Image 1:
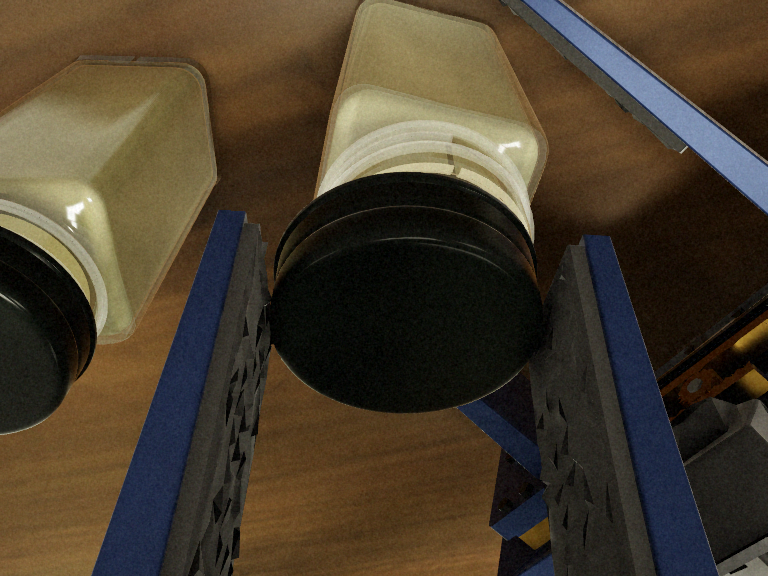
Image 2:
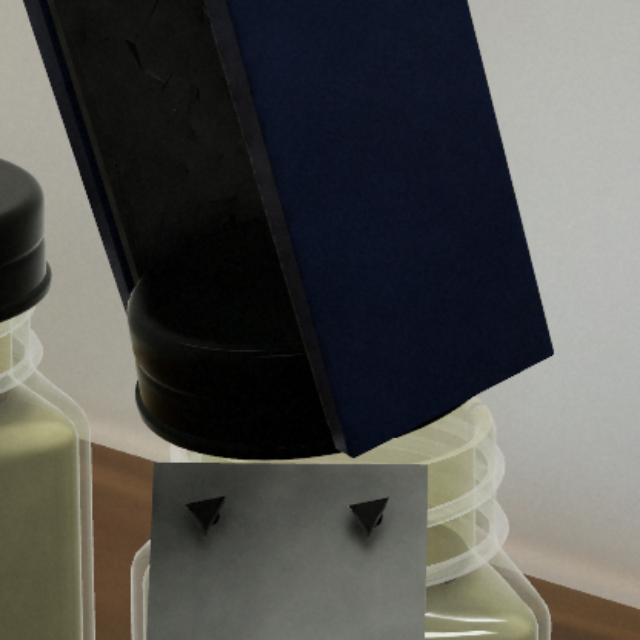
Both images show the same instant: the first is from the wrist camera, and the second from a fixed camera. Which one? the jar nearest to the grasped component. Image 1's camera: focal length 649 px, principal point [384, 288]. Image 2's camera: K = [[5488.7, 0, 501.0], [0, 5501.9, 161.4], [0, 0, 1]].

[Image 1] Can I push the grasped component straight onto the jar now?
Not yet. Tilt the grasped component's rear end 10 deg nearer to the camera, pivoting on its leading end. Move the grasped component 3.2 mm to the right. Then push it straight on.
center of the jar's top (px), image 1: [423, 261]
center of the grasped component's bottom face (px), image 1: [404, 278]
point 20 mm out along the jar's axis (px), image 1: [428, 338]
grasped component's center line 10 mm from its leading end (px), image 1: [405, 325]
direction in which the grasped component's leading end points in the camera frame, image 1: [0.01, -0.70, 0.71]
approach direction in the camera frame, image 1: [0.02, -0.57, 0.82]
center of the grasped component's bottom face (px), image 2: [318, 377]
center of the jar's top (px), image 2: [337, 420]
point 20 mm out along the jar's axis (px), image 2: [336, 251]
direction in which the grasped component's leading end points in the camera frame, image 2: [0.14, 0.91, 0.39]
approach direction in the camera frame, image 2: [0.00, 0.95, 0.30]
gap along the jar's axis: 4.3 mm
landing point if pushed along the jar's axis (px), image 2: [318, 413]
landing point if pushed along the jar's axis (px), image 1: [404, 264]
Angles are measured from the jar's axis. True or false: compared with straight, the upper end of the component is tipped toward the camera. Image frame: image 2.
True
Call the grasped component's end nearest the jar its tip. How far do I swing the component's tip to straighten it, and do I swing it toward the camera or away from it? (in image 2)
6°, toward the camera
